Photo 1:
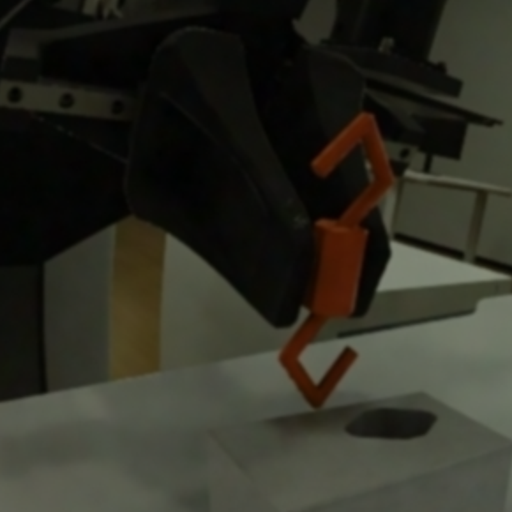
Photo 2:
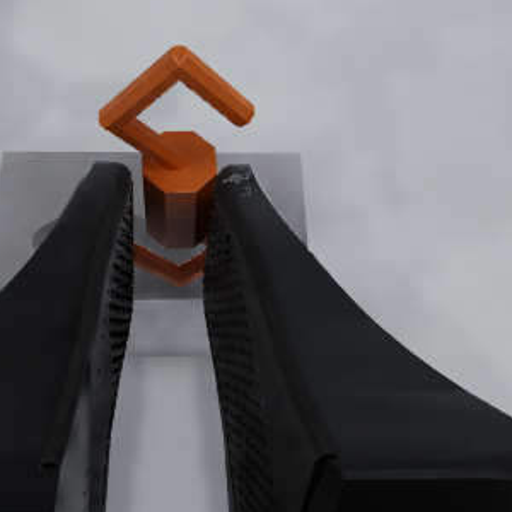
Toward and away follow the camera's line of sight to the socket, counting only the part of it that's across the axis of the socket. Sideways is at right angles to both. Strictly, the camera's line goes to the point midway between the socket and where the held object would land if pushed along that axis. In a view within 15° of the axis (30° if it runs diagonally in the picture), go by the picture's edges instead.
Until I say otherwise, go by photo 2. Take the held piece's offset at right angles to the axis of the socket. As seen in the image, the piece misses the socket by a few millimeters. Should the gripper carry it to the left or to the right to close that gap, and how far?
To the left, 14 mm
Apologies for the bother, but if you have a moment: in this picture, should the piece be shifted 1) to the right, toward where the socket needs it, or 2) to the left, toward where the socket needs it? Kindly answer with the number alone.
2
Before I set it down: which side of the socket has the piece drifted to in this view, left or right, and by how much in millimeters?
Right, 14 millimeters
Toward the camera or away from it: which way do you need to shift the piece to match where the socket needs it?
Away
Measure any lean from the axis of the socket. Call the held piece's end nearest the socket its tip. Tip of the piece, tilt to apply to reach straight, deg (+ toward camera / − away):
-3.3°
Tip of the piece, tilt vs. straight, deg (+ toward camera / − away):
3.3°
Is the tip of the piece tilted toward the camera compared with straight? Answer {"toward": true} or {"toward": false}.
{"toward": true}
